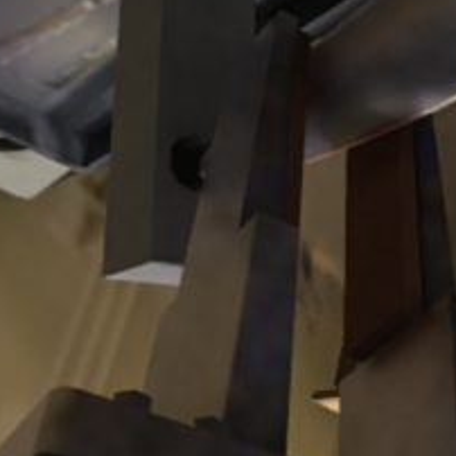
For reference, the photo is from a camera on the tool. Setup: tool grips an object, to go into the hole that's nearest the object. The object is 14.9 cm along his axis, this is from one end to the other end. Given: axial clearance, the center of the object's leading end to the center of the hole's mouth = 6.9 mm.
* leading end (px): [217, 169]
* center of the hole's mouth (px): [195, 161]
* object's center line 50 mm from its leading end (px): [350, 87]
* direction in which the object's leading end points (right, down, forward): [-0.55, 0.36, 0.75]
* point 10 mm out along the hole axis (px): [223, 149]
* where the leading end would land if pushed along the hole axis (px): [197, 176]
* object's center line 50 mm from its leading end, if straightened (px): [391, 99]
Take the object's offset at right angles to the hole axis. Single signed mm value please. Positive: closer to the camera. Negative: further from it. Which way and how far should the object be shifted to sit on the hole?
-1
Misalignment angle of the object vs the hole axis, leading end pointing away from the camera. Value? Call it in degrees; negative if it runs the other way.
+9
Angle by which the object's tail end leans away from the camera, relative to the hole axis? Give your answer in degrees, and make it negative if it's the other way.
-9
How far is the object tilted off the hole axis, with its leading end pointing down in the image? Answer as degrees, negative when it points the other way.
+5
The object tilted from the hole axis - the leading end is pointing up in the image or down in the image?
down
